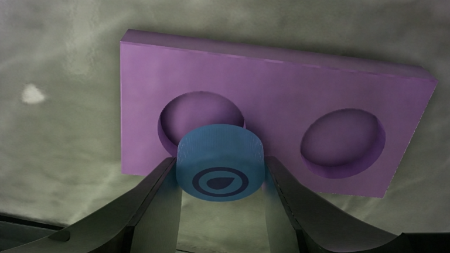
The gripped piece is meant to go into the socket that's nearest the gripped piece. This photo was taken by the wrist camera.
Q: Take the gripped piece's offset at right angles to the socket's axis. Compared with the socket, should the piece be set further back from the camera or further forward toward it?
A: Further forward
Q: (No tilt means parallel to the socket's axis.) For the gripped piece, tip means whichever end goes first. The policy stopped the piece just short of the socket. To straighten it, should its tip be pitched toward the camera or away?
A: Its tip should be pitched away from the camera.
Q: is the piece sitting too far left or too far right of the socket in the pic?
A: too far right
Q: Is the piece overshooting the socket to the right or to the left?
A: right
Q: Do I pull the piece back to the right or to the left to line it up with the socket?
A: left
